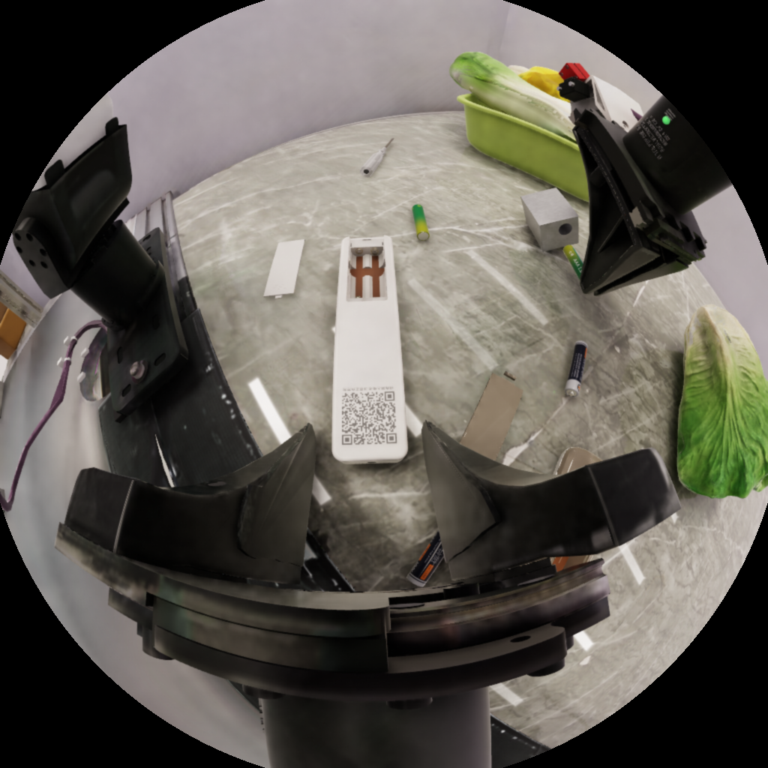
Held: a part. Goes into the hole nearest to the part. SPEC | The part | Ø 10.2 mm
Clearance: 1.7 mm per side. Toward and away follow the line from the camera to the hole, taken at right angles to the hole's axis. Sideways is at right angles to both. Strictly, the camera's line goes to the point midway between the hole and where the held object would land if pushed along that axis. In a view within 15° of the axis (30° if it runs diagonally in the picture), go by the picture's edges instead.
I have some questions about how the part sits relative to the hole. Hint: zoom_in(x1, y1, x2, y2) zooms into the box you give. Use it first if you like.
zoom_in(540, 200, 640, 300)
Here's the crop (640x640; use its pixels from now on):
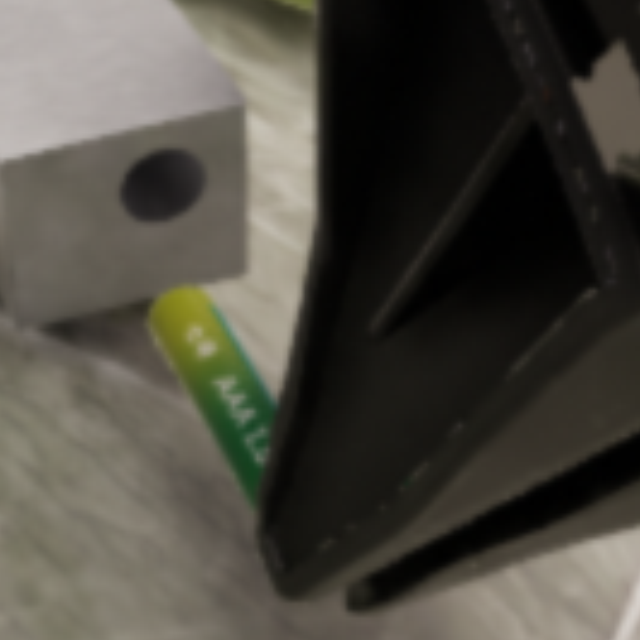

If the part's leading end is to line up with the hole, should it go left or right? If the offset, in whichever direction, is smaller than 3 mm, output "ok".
Right

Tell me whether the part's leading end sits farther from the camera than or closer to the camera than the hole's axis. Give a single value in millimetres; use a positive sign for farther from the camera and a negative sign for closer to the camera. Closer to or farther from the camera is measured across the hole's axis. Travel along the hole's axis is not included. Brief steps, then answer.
Leading end at (179, 311), hole at (163, 186)
Gap along the axis ≈ 18.5 mm
Pushed straight in, it lands at (124, 220)
Its miss has a component of 10.9 px farther from the camera
Scale that way ≈ 4.97 px/mm
Offset = 10.9 / 4.97 = 2.2 mm
Answer: 2.2
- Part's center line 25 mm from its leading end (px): (260, 448)
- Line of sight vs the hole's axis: 48 degrees
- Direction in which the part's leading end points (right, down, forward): [-0.05, -0.92, 0.38]
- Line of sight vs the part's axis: 51 degrees
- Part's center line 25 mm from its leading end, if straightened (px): (255, 450)
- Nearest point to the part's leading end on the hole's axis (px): (220, 276)
